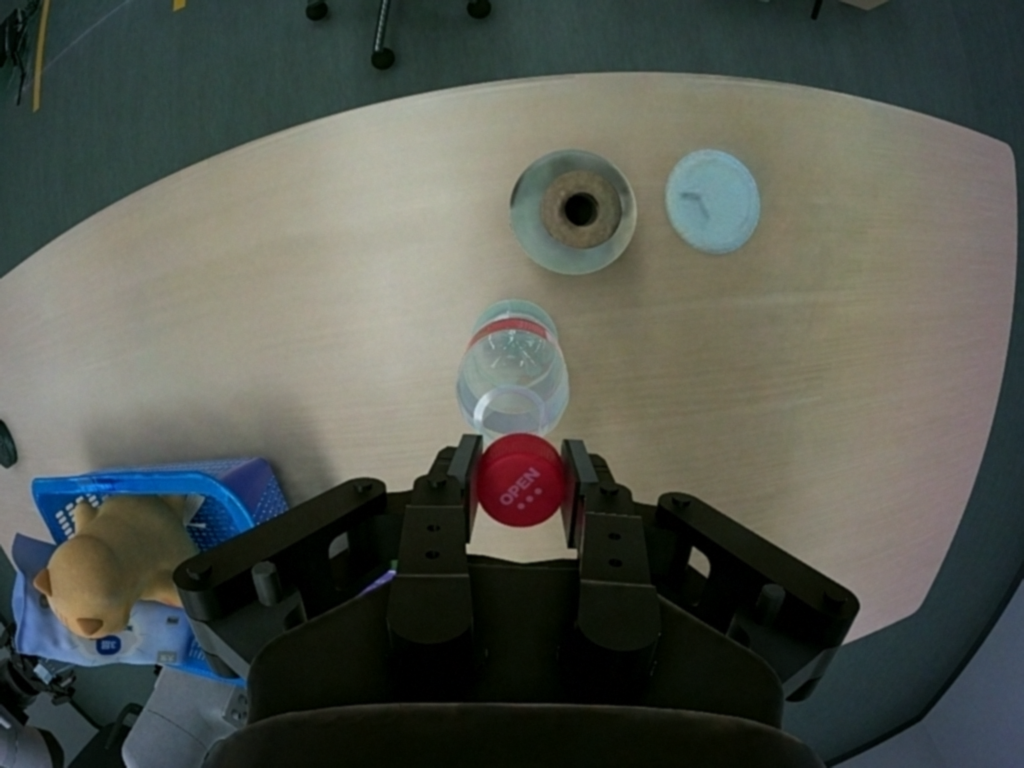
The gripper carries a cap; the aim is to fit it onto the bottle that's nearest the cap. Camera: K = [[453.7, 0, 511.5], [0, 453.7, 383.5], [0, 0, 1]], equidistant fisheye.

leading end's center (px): (521, 471)
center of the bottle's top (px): (511, 420)
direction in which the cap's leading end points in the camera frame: [0.03, -0.29, 0.96]
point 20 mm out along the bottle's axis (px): (510, 442)
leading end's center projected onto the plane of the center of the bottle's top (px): (520, 421)
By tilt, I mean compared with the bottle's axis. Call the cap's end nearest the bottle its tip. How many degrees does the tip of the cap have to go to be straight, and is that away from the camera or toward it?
3°, toward the camera
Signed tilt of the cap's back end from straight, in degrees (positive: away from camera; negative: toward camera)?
-3°
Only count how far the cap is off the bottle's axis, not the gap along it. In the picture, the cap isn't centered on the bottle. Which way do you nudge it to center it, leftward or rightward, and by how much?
Leftward, 4.1 mm
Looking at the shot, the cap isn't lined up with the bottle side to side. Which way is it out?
Right
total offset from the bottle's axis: 4.2 mm
